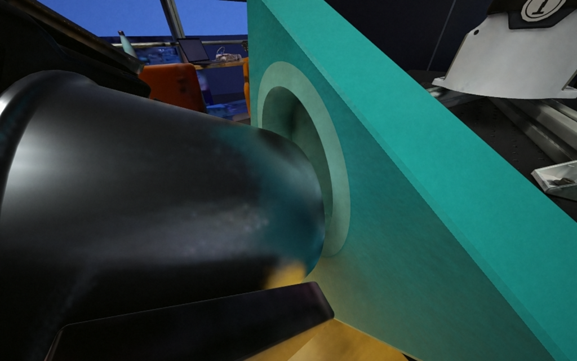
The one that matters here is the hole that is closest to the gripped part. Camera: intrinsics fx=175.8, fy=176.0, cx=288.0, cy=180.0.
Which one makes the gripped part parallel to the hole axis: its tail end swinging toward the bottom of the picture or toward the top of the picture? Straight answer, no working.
Down
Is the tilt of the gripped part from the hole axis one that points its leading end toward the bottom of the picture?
Yes
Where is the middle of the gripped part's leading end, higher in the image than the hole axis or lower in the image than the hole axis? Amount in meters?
Lower, 0.015 m
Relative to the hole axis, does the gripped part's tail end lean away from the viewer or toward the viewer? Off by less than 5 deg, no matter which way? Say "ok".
Toward
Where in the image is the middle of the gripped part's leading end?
(283, 204)
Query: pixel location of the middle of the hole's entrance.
(287, 167)
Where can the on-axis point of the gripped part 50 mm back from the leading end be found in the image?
(136, 228)
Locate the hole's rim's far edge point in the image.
(271, 177)
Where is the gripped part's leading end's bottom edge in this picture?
(293, 272)
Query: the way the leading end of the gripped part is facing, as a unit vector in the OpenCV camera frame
[0.87, -0.07, 0.49]
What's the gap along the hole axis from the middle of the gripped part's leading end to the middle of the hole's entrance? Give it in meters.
0.007 m
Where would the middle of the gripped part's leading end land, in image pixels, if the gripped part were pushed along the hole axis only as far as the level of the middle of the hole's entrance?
(298, 199)
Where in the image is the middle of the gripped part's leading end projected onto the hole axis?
(272, 172)
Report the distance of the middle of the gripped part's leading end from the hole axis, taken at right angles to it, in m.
0.015 m
